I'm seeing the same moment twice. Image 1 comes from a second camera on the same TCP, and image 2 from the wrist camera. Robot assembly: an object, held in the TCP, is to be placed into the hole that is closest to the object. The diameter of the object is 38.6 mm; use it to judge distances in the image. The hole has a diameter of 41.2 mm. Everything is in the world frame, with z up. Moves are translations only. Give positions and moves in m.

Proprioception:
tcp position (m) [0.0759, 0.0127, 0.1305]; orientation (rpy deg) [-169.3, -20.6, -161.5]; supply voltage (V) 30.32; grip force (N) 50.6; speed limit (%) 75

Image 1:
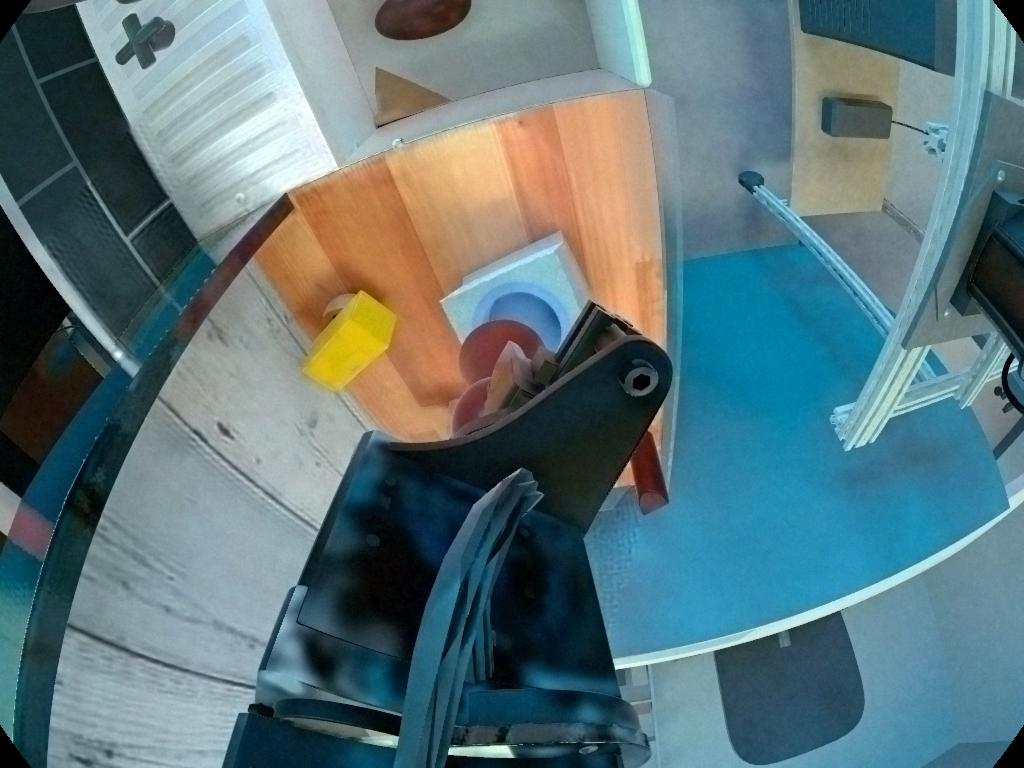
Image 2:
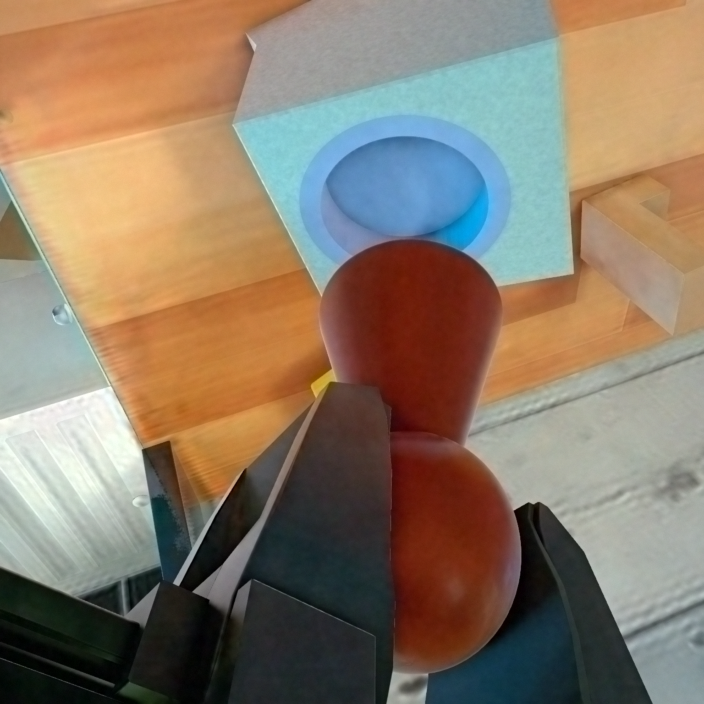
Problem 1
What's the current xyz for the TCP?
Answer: [0.0759, 0.0127, 0.1305]
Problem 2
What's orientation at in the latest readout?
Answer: [-169.3, -20.6, -161.5]
